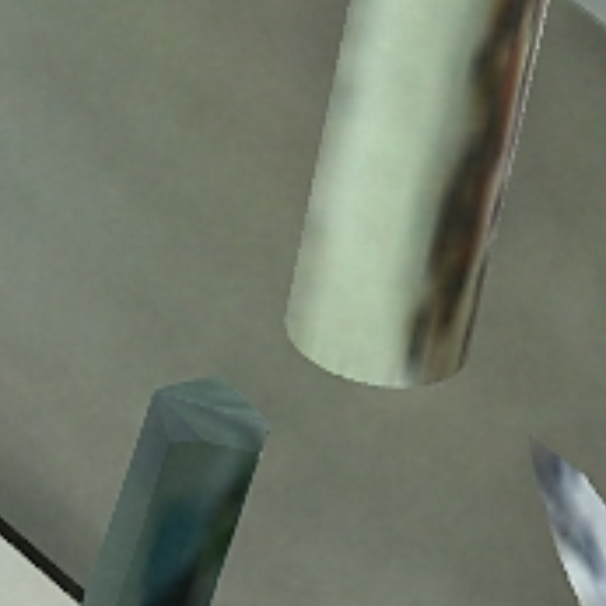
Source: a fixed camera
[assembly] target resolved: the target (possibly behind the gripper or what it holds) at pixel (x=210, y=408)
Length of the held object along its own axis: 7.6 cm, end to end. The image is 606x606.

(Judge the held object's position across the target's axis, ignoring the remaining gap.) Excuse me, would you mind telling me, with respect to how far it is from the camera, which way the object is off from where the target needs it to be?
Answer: Too near the camera

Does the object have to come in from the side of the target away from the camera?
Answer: No

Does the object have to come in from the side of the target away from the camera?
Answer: No

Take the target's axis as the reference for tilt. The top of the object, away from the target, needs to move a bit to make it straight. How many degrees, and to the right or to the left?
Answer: 5° to the right

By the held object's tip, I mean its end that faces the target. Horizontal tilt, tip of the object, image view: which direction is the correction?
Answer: Left

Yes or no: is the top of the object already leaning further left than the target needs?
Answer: yes

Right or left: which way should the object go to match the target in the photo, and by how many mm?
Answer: Left, 9.2 mm

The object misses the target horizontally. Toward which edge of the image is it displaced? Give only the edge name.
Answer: right
